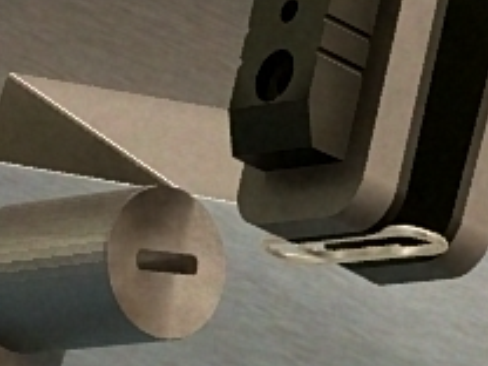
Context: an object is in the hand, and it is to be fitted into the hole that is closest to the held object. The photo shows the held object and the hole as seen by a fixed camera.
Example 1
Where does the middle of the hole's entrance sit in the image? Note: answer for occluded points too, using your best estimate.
(167, 262)

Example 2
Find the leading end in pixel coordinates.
(270, 252)

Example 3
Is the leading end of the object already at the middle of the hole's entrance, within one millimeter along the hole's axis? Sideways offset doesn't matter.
no

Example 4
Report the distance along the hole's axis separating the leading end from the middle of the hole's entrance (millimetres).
11.7 mm

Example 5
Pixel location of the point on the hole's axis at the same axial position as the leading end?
(232, 255)

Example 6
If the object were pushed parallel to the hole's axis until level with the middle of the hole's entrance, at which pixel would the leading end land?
(205, 260)

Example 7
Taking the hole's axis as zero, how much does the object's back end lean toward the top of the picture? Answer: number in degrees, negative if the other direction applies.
0

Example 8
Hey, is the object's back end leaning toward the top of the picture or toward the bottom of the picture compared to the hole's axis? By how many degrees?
0°

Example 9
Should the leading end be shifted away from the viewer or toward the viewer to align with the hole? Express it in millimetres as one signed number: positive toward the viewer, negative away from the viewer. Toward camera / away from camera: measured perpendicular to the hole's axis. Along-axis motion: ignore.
+6.0

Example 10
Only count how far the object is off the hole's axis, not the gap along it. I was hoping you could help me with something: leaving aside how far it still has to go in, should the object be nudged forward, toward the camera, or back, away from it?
forward

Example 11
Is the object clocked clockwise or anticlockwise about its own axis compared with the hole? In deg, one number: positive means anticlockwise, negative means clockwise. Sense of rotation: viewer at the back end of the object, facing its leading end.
-15

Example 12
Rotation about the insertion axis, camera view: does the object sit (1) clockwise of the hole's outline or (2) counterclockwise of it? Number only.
1

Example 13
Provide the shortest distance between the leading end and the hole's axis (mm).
6.0 mm
